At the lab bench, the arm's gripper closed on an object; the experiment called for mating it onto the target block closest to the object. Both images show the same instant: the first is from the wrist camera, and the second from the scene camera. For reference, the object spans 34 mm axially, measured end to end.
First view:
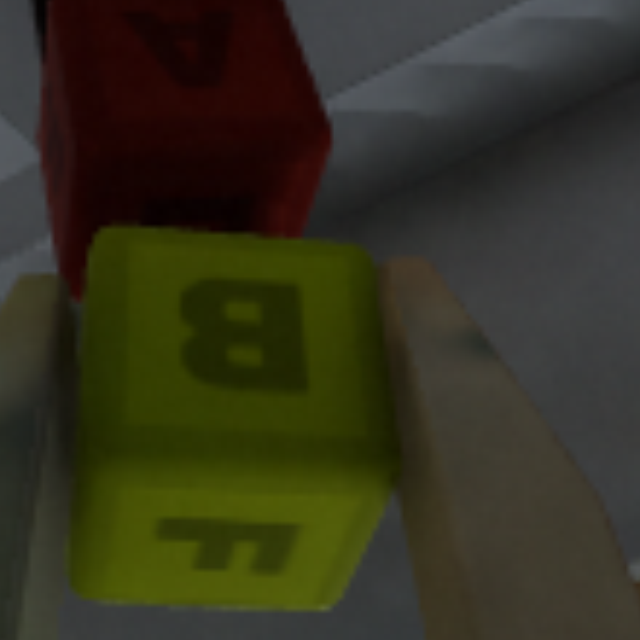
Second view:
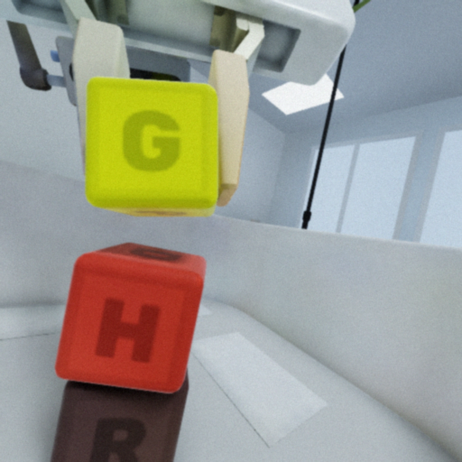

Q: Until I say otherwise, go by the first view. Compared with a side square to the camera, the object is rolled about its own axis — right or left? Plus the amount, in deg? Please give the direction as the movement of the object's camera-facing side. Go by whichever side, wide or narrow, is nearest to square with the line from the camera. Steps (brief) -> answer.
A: Across its leading end, its midline runs from (88, 303) to (342, 322)
Square to the camera, that would run from (88, 317) to (345, 309)
So it's rolled about 9° right
Final answer: 9° right
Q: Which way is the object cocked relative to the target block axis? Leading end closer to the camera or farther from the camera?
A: farther
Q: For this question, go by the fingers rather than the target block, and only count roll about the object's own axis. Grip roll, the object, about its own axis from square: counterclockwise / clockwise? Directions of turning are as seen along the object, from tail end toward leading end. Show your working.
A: Across its leading end, its midline runs from (88, 303) to (342, 322)
Square in the fingers, that would run from (88, 317) to (345, 308)
So it's rolled about 10° clockwise
Final answer: clockwise
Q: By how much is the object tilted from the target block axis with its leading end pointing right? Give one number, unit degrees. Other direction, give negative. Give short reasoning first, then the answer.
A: Leading end at (217, 313)
30 mm back along its center line: (223, 517)
If it were straight, that would be at (272, 522)
The difference has a component of 45.4 px left
At about 8.81 px/mm, that's 45.4 / 8.81 = 5.2 mm
Its tail end leans asin(5.2 / 30) = 10° that way, so its leading end points right
Final answer: 10
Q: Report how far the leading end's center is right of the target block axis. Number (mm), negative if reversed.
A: -0.1
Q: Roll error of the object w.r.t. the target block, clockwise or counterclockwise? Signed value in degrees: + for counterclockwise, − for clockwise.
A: 1
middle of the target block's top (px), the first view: (196, 230)
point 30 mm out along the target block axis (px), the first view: (246, 421)
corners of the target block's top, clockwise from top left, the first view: (88, 154), (336, 142), (285, 293), (69, 309)
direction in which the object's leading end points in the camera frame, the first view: [-0.02, -0.68, 0.73]
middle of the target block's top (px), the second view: (156, 254)
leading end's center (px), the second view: (164, 213)
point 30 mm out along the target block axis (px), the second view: (174, 165)
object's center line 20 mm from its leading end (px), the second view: (164, 153)
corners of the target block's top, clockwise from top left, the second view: (76, 252), (126, 240), (205, 255), (202, 275)
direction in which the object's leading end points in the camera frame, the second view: [0.00, 1.00, -0.01]
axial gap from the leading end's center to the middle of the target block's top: 13.9 mm
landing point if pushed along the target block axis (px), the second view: (156, 254)
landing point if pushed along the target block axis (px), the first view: (195, 230)
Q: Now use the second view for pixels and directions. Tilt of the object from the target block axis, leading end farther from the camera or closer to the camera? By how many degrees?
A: 6° closer
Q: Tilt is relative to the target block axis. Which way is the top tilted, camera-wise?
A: Away from the camera.
